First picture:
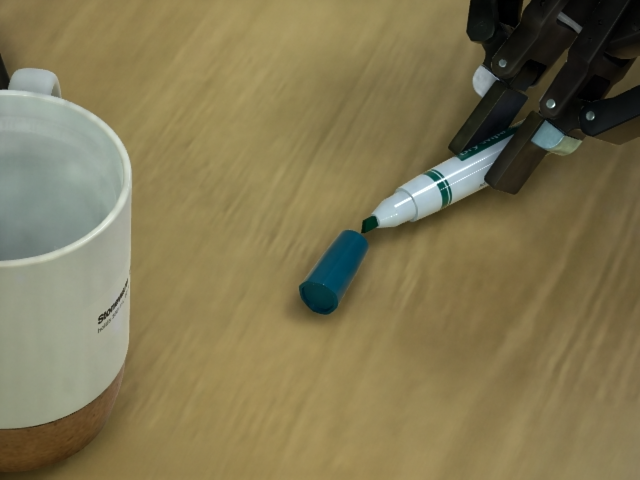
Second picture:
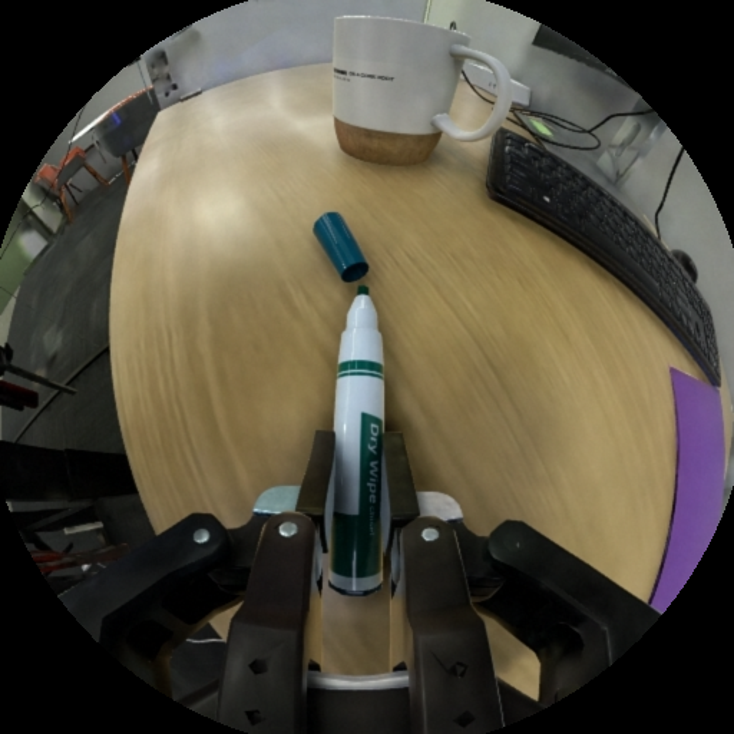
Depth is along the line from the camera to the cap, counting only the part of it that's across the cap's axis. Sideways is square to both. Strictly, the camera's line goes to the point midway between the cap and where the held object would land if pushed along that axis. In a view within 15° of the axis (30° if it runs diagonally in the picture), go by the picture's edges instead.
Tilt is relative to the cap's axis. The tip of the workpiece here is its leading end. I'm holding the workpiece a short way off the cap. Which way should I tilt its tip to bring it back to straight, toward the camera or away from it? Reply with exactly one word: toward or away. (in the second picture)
toward
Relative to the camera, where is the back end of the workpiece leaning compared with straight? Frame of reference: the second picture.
Toward the camera
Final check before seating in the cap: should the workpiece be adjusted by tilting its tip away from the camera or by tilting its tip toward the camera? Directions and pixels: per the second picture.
It should be adjusted by tilting its tip 8° toward the camera.
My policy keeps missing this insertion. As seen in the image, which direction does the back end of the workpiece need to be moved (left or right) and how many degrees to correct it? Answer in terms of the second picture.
Right, 25 degrees
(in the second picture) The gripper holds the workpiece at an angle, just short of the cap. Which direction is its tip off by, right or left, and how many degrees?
Right, 25 degrees
